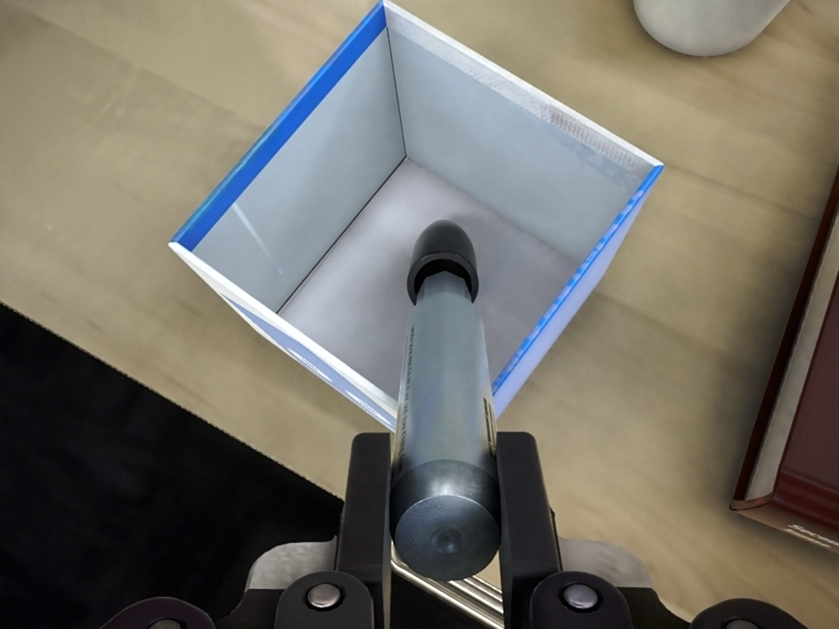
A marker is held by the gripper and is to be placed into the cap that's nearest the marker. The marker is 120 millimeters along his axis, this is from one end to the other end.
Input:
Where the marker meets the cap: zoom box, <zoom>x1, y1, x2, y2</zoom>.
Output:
<zoom>340, 220, 520, 400</zoom>
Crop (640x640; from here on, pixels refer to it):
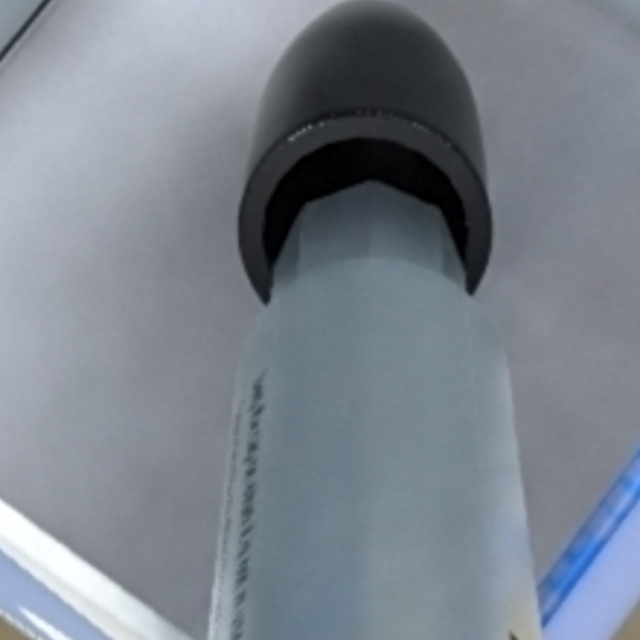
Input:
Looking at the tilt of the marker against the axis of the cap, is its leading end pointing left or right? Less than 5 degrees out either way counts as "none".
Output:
none
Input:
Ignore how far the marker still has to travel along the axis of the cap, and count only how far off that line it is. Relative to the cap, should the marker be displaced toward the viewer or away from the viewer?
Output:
Toward the viewer
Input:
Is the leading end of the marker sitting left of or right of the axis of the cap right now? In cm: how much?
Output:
Right, 0.05 cm
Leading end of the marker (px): [369, 271]
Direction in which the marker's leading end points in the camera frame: [0.03, -0.37, 0.93]
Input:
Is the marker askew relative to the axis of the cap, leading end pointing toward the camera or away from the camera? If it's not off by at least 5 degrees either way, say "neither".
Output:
neither
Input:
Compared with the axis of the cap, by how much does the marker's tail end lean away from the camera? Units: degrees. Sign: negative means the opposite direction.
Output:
-1
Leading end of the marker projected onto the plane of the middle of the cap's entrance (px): [369, 264]
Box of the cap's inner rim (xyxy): [262, 135, 468, 330]
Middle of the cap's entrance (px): [365, 235]
